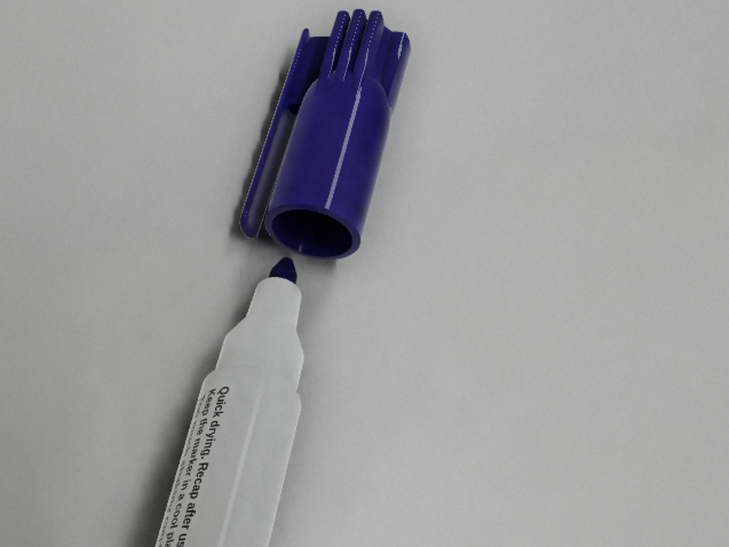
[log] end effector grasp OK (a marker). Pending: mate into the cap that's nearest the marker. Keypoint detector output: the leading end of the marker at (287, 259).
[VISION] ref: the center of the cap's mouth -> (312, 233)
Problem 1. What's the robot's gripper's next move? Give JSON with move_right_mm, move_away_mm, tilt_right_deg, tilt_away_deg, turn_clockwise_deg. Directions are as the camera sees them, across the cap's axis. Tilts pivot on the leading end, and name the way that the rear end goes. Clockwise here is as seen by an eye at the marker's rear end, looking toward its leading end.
{"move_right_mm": 2.6, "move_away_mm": -2.5, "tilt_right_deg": -1, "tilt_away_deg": 15, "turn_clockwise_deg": 0}
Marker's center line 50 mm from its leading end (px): (219, 519)
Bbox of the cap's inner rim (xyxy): [271, 209, 352, 256]
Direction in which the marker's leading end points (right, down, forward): [0.23, -0.83, 0.50]
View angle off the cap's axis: 60°
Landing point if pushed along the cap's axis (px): (294, 237)
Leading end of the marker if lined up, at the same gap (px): (305, 256)
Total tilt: 15°
